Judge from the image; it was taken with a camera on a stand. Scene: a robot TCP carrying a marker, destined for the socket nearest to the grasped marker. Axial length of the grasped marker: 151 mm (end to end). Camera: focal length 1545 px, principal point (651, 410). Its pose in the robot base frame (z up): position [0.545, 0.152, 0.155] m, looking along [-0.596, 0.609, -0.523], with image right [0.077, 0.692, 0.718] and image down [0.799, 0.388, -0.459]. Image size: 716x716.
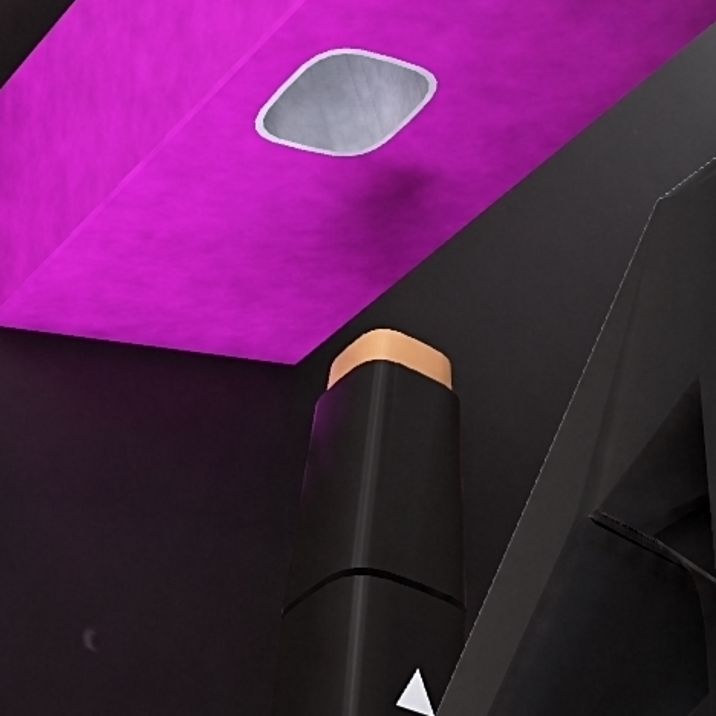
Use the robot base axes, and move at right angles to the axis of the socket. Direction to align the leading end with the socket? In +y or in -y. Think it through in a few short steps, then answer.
Move right ≈ 3.1 mm, along [-0.23, 0.64, 0.73]
Move away from the camera ≈ 3.2 mm, along [-0.25, 0.69, -0.68]
y: 3.1 × 0.64 + 3.2 × 0.69 = 4.2 mm
=> +y

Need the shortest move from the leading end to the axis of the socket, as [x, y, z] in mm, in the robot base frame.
[-1.5, 4.2, 0.1]

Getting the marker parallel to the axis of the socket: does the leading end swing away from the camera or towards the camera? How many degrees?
towards, 16°

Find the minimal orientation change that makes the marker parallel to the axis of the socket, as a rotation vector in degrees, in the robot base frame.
[0, -1, 21]

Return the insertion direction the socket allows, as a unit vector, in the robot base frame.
[-0.94, -0.34, 0.00]

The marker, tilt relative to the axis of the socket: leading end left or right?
right

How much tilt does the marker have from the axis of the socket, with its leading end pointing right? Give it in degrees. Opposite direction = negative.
15

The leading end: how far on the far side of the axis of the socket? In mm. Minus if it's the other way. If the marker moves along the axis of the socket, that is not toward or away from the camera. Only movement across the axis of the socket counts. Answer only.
-3.2

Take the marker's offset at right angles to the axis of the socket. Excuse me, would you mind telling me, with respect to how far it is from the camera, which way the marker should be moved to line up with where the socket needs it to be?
Farther from the camera

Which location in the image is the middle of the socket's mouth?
(347, 105)

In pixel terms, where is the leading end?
(391, 362)

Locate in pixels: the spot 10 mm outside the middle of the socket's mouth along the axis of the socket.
(368, 179)

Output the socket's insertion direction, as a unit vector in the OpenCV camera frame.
[-0.31, -0.88, 0.35]

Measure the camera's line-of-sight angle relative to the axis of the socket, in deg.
56°

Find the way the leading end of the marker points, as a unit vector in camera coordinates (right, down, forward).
[-0.05, -0.79, 0.60]

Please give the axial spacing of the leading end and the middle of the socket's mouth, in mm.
33.7 mm

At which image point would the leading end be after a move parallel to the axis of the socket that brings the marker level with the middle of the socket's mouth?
(315, 95)

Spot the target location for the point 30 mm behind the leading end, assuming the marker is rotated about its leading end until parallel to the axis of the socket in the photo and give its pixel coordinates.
(469, 636)

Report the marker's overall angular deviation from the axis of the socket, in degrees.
21°
